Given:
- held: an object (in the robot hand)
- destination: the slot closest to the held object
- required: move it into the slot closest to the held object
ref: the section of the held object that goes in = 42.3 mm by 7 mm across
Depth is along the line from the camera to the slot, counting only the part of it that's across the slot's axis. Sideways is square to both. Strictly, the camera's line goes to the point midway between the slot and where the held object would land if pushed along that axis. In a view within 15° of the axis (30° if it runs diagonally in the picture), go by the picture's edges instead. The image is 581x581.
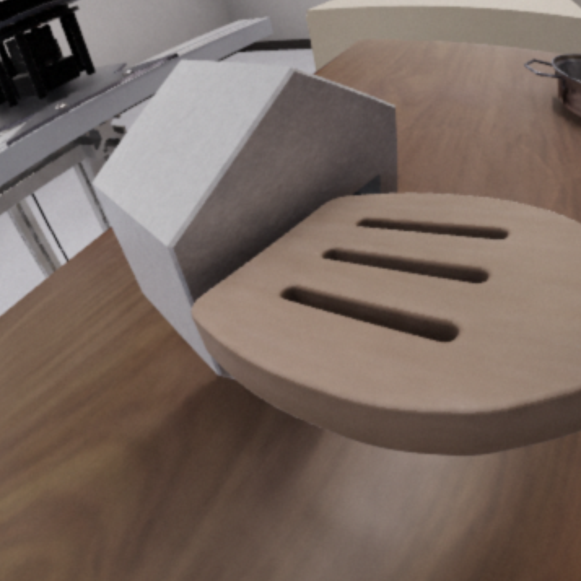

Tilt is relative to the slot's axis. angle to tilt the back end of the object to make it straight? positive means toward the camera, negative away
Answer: -7°
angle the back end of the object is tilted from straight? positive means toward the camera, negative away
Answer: +7°
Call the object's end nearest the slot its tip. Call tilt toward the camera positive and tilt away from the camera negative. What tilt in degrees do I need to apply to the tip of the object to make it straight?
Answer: +7°
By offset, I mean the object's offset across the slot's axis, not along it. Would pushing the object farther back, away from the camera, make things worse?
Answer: No
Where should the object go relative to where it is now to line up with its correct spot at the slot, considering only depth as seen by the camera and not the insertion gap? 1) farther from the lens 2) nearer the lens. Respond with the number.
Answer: 1
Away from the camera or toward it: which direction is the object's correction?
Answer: Away from the camera.
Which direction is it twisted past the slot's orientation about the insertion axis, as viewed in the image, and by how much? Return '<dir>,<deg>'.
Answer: clockwise,4
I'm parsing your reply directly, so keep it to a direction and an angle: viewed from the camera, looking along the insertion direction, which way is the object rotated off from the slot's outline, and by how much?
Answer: clockwise 4°
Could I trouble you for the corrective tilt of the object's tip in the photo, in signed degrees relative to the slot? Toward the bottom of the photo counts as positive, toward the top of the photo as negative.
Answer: -15°
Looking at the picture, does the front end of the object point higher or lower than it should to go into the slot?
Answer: lower
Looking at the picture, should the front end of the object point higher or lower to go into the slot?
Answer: higher
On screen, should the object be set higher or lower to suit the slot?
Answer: higher
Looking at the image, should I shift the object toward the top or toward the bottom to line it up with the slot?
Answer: Shift it toward the top of the image.
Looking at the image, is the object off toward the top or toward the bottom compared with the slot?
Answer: It's off toward the bottom of the image.
